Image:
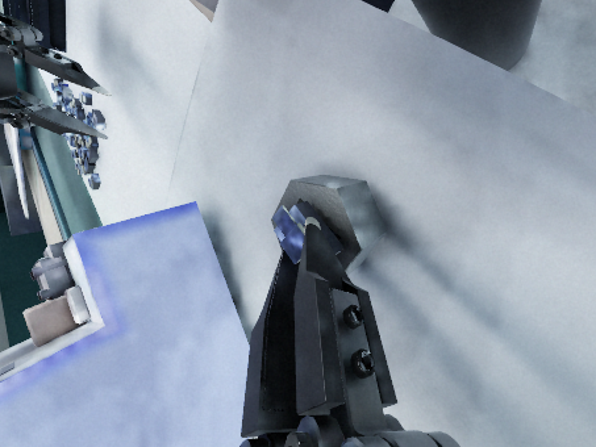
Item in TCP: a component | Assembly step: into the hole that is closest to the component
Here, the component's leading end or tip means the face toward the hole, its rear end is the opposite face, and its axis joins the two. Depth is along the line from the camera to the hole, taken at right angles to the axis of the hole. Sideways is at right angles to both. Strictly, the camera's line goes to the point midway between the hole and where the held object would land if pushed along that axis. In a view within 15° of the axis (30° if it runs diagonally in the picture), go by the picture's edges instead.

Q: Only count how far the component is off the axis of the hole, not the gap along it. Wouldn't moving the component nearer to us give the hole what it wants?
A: No
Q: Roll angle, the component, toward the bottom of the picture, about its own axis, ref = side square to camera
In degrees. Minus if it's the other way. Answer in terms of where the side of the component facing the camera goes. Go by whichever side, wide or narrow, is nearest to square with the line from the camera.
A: -15
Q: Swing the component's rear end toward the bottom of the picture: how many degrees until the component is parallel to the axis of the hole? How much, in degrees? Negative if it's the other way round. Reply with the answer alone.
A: -1
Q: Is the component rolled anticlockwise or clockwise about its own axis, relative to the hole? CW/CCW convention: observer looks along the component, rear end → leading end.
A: clockwise
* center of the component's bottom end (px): (313,235)
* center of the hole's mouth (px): (309,232)
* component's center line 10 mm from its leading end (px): (299,242)
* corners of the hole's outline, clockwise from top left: (299,197), (341,238), (320,268), (283,227)
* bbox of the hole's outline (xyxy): [283, 197, 341, 268]
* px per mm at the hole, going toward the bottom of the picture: 2.2
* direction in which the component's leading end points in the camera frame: [0.57, -0.12, 0.81]
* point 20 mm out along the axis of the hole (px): (278,246)
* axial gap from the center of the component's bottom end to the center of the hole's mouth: 1.2 mm
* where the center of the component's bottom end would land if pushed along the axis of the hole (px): (314,235)
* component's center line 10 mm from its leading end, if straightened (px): (298,242)
